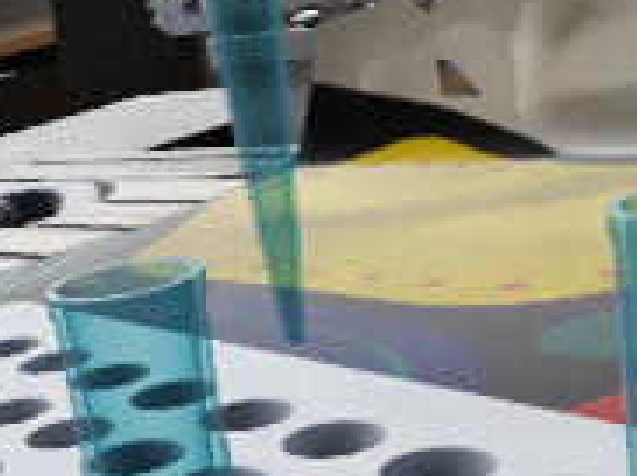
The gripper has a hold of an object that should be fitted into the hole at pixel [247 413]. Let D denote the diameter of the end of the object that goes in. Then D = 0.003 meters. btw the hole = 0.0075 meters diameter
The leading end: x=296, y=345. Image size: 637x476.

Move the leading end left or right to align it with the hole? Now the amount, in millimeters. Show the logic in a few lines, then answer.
Leading end at x=296, y=345, hole at x=247, y=413
Gap along the axis ≈ 4.1 mm
Pushed straight in, it lands at x=304, y=393
Its miss has a component of 59.3 px right
Scale that way ≈ 12.68 px/mm
Offset = 59.3 / 12.68 = 4.7 mm
Answer: 4.7 mm left
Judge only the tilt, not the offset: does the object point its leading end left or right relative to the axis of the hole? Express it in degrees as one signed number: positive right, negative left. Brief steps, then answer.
Leading end at x=296, y=345
20 mm back along its center line: x=257, y=96
If it were straight, that would be at x=258, y=96
The difference has a component of 1.7 px left
At about 13.48 px/mm, that's 1.7 / 13.48 = 0.1 mm
Its top leans asin(0.1 / 20) = 0° that way
Answer: 0
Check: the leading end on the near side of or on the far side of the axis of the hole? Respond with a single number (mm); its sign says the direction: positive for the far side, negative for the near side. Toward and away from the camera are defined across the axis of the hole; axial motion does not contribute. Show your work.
Leading end at x=296, y=345, hole at x=247, y=413
Gap along the axis ≈ 4.1 mm
Pushed straight in, it lands at x=304, y=393
Its miss has a component of 10.9 px to the far side
Scale that way ≈ 3.9 px/mm
Offset = 10.9 / 3.9 = 2.8 mm
Answer: +2.8
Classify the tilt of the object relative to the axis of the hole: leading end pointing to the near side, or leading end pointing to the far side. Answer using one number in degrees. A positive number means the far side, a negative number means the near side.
0
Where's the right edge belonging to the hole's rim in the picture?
x=295, y=406
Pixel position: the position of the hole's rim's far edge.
x=245, y=399
